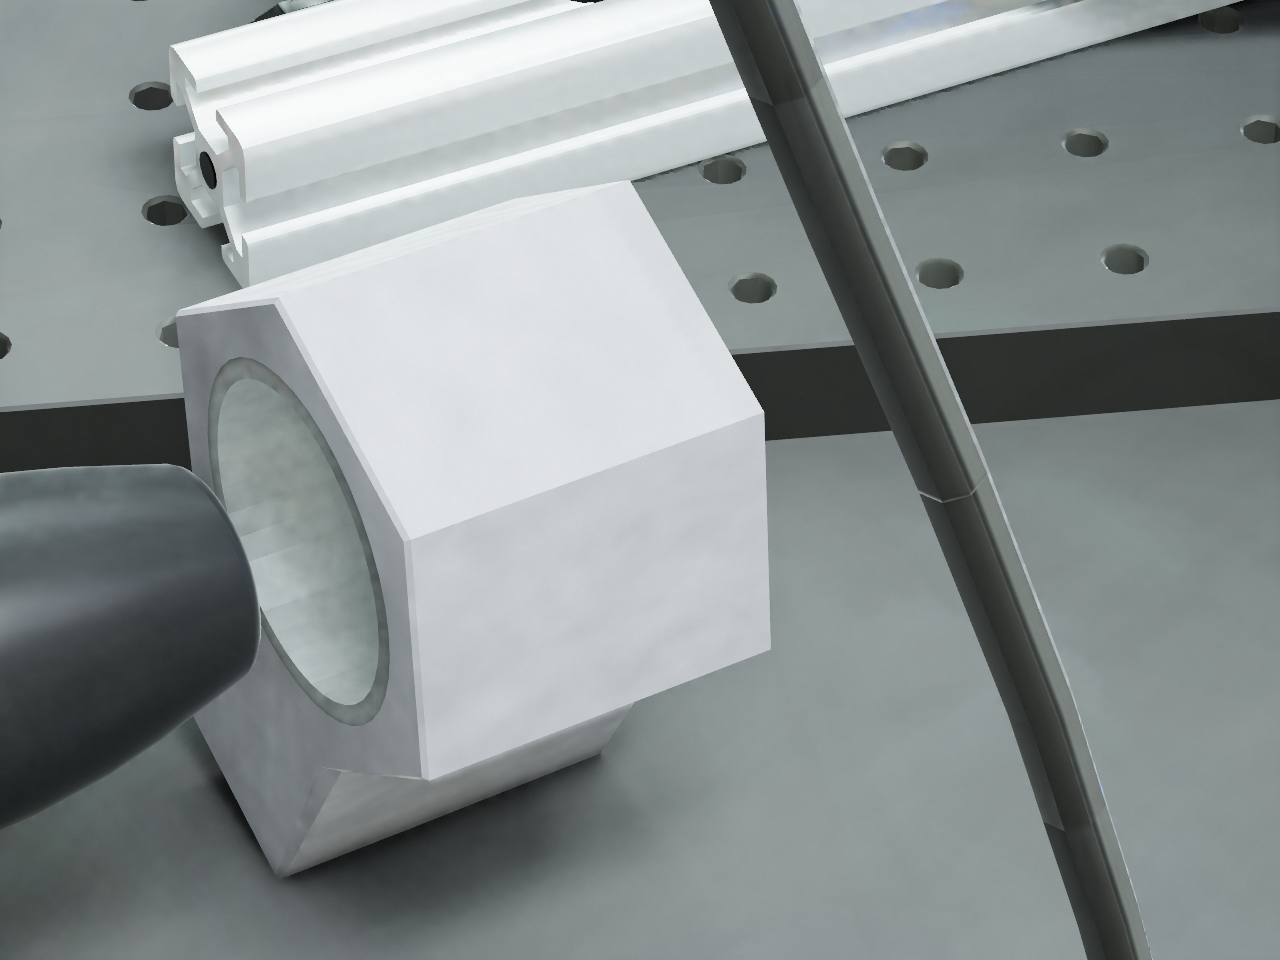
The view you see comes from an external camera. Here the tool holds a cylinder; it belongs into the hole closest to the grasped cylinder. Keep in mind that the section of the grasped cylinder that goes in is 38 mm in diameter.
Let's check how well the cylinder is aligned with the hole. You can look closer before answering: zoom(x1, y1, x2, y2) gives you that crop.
zoom(0, 250, 630, 880)
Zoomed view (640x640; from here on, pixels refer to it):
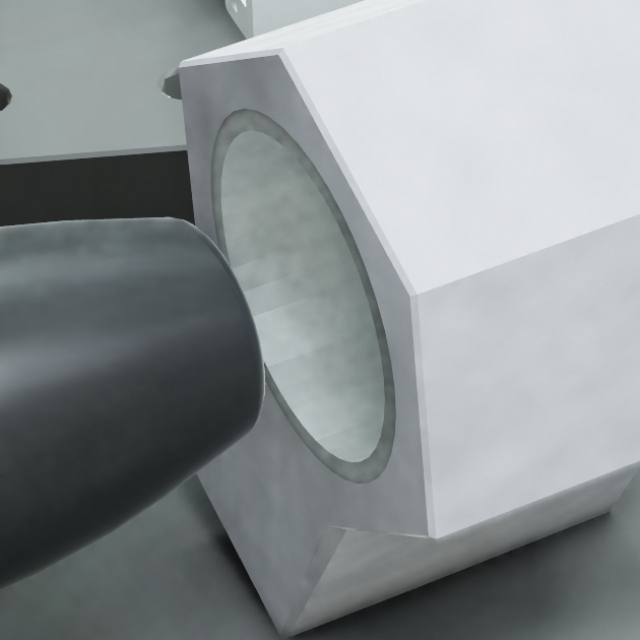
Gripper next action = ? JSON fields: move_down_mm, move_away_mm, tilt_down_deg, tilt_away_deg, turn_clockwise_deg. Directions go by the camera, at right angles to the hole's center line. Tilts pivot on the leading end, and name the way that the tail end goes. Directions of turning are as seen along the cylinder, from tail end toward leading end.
{"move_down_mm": 0.4, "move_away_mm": 0.0, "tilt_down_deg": 0, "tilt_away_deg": 2, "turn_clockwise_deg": 0}
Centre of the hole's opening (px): [301, 297]
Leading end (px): [218, 322]
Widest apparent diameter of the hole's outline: 348 px
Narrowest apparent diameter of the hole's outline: 120 px
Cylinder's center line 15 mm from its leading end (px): [95, 366]
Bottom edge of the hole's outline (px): [360, 462]
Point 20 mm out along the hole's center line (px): [137, 355]
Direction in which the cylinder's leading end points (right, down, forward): [0.85, -0.31, 0.43]
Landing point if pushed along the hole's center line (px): [299, 293]
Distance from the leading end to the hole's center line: 0.0004 m
